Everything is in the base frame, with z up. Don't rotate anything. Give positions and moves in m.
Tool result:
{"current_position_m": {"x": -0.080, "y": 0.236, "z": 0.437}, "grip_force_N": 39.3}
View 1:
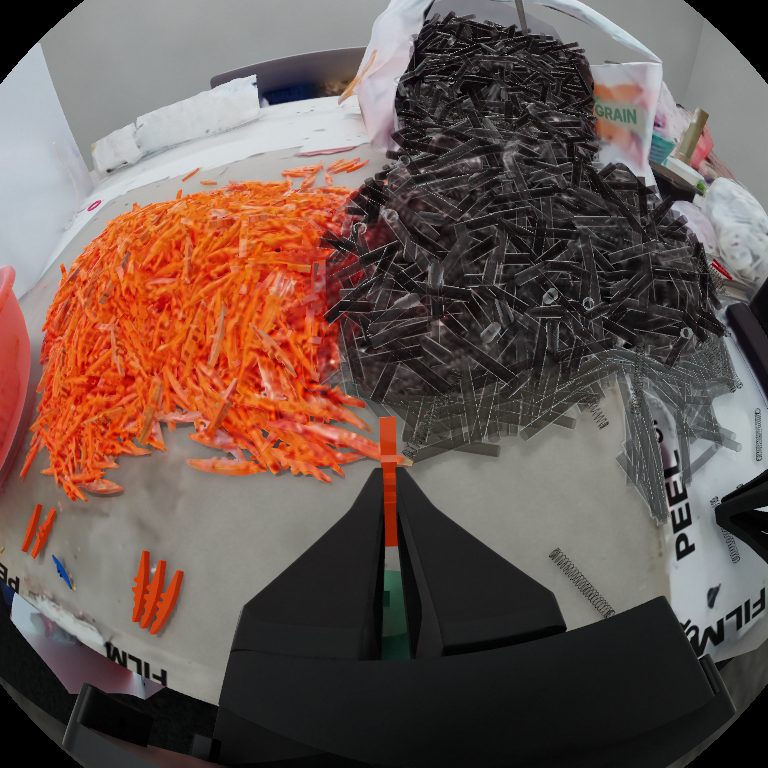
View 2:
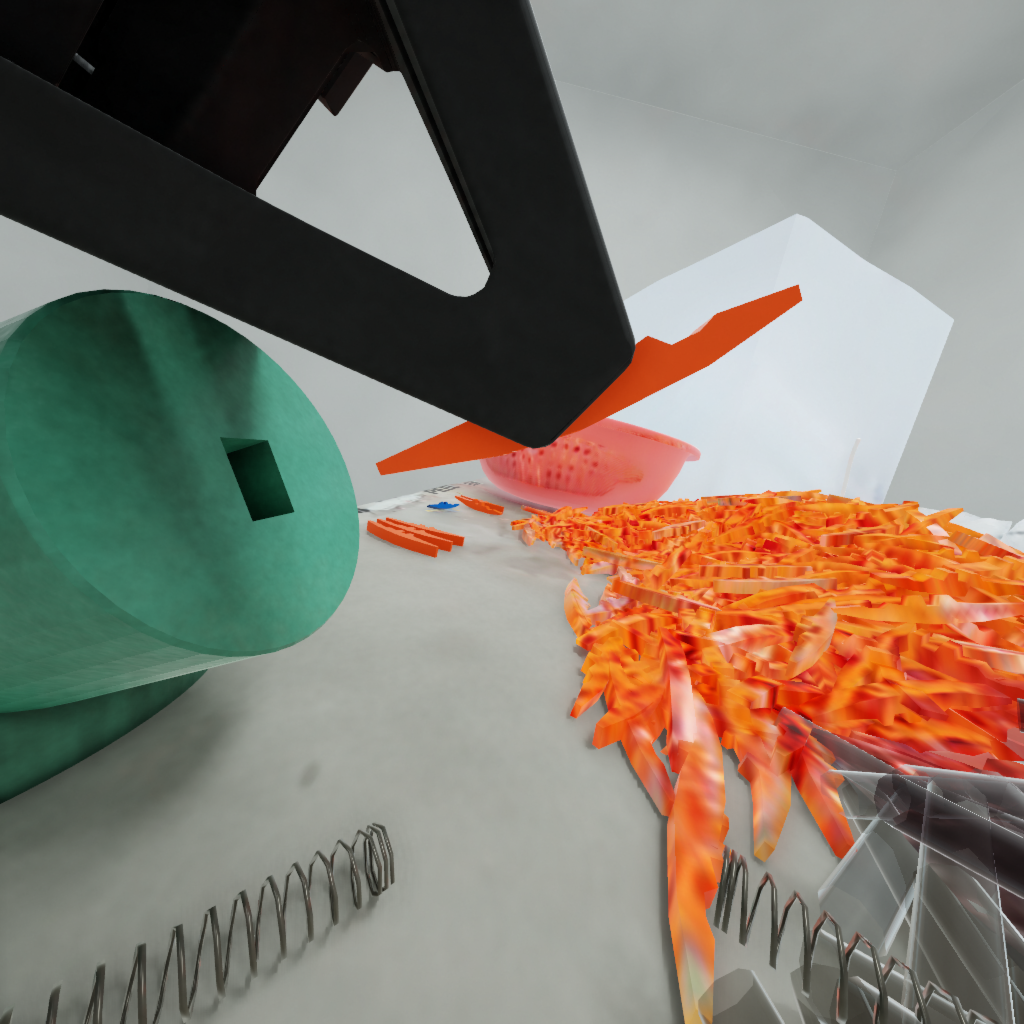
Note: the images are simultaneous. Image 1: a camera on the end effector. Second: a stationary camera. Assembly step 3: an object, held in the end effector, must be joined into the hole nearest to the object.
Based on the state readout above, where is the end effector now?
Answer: {"x": -0.080, "y": 0.236, "z": 0.437}
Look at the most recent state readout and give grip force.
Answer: 39.3 N
